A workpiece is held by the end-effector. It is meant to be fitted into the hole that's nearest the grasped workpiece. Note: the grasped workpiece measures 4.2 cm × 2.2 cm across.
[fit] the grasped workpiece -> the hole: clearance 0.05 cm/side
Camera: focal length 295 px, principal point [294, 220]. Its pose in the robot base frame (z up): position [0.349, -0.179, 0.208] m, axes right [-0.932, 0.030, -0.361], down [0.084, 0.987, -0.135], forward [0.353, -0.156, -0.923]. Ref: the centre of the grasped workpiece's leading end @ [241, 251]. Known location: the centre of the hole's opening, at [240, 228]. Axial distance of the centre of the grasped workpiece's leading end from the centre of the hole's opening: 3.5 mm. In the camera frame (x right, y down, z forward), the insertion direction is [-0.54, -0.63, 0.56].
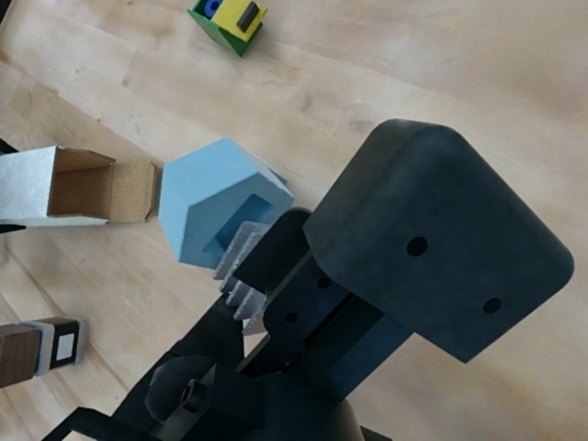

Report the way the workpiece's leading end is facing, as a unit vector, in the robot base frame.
[0.67, -0.69, -0.27]
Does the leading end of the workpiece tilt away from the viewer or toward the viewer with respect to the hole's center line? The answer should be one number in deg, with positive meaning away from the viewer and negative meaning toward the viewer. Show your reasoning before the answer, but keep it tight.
If it were straight, the workpiece would be seen about 55° from end-on
It's seen about 52° from end-on
Its tail end leans 55 - 52 = 3° toward the viewer, so its leading end points away from the viewer
Final answer: +3
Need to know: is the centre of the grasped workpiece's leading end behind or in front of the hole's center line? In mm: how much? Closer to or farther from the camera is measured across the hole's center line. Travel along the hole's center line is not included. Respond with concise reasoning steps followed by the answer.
Leading end at [241, 251], hole at [240, 228]
Gap along the axis ≈ 3.5 mm
Pushed straight in, it lands at [239, 247]
Its miss has a component of 14.9 px away from the viewer
Scale that way ≈ 1.06 px/mm
Offset = 14.9 / 1.06 = 14.1 mm
Final answer: Behind, 14.1 mm
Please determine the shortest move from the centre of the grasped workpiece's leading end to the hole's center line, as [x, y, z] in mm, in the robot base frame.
[-6.8, -9.4, 10.0]
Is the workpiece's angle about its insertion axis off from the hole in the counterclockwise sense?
Yes.
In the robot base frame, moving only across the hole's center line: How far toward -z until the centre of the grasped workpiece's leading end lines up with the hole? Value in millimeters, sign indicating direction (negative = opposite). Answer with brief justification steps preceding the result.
Move to the right ≈ 6.2 mm, along [-0.75, -0.54, -0.39]
Move away from the viewer ≈ -14.0 mm, along [0.15, 0.43, -0.89]
z: 6.2 × -0.39 + -14.0 × -0.89 = 10.0 mm
Final answer: -10.0
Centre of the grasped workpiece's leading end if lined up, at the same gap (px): [243, 232]
